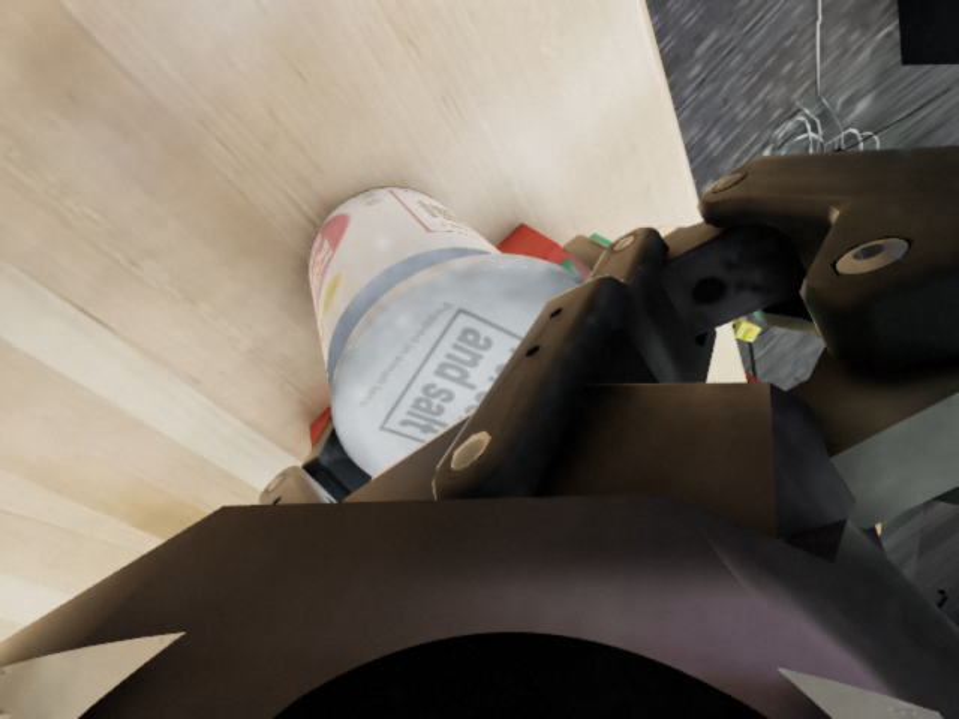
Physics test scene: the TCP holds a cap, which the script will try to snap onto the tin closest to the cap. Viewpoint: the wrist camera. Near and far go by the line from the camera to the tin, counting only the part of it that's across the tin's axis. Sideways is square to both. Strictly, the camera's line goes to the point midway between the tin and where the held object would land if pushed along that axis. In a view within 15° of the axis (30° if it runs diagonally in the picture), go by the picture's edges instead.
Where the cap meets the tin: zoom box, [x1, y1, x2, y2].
[190, 160, 680, 650]
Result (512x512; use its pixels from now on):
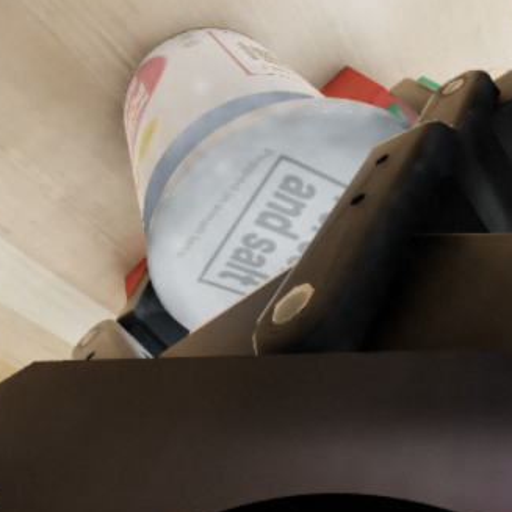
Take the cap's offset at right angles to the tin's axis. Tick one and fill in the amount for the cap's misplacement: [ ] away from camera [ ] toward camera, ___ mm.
Toward camera, 4.1 mm
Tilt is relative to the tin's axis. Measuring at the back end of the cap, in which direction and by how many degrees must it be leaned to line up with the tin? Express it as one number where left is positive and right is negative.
-11°
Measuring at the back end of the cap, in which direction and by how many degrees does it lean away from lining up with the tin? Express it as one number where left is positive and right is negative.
+11°
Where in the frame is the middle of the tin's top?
[269, 209]
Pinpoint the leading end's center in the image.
[308, 239]
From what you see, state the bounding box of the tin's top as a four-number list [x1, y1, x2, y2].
[142, 91, 376, 304]
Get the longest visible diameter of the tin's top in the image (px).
244 px
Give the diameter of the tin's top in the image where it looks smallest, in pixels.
201 px
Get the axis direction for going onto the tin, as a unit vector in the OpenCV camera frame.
[-0.35, -0.49, 0.80]
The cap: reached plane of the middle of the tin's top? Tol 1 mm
no
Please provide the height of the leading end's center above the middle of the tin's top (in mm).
27.1 mm
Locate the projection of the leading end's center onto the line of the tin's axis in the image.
[299, 259]
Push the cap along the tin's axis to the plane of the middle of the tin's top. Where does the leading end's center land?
[276, 191]
